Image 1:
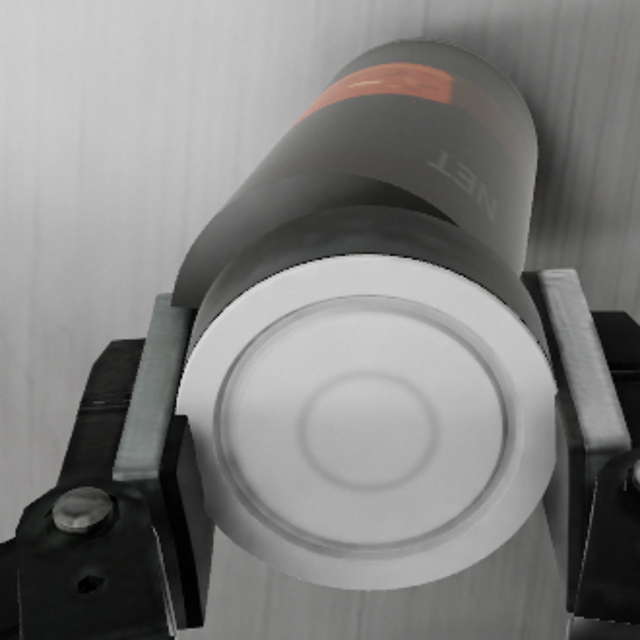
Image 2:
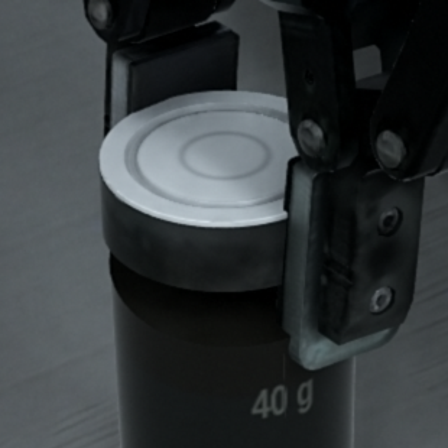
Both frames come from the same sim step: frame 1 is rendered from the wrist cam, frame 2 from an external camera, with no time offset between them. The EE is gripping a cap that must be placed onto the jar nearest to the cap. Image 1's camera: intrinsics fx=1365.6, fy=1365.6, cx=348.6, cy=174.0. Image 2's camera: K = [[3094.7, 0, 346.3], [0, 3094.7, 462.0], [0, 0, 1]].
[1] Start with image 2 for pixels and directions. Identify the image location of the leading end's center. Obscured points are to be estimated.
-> x=226, y=222
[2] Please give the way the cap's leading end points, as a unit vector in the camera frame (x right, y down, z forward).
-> [-0.01, 0.80, 0.60]
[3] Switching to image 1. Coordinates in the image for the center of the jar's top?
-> x=337, y=341
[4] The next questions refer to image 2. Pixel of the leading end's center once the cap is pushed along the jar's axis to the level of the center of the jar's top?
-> x=226, y=239
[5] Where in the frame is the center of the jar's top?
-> x=233, y=257
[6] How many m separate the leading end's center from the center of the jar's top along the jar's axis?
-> 0.0038 m
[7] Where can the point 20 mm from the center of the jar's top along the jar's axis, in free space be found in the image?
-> x=231, y=165
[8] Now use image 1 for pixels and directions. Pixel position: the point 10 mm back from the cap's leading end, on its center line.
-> x=367, y=418
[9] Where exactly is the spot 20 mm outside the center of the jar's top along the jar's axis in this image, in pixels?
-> x=305, y=417
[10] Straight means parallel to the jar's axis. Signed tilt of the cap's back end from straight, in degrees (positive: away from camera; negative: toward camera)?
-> +3°
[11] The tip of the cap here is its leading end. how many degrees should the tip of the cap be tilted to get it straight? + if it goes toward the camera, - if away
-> -3°
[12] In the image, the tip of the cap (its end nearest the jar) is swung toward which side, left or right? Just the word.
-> left
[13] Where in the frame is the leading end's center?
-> x=368, y=370
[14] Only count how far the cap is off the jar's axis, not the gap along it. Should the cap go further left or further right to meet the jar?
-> left
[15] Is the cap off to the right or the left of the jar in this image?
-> The right
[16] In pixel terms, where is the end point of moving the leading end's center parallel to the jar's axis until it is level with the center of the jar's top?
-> x=372, y=357
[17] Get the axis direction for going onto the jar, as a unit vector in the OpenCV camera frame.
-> [0.16, -0.27, 0.95]
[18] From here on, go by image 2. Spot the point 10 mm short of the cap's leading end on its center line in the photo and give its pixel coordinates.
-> x=225, y=169
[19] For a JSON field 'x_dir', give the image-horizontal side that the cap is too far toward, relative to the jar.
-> left
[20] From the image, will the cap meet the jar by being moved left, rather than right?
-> No
